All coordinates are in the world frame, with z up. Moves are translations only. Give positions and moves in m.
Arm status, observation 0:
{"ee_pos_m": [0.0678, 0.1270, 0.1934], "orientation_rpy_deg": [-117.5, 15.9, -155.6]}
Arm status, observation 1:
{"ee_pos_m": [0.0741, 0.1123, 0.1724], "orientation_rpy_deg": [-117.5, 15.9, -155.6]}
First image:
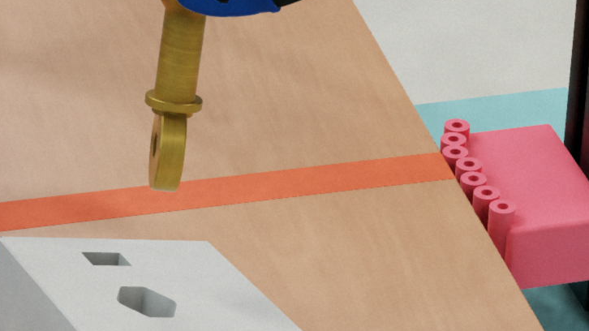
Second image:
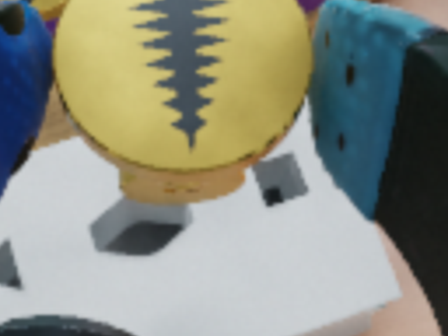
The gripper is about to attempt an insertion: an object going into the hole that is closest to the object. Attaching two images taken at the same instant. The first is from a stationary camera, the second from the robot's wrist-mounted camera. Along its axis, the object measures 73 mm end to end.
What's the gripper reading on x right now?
0.0741
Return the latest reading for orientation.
[-117.5, 15.9, -155.6]
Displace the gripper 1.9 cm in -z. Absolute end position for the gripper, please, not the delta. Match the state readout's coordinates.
[0.0741, 0.1123, 0.1534]
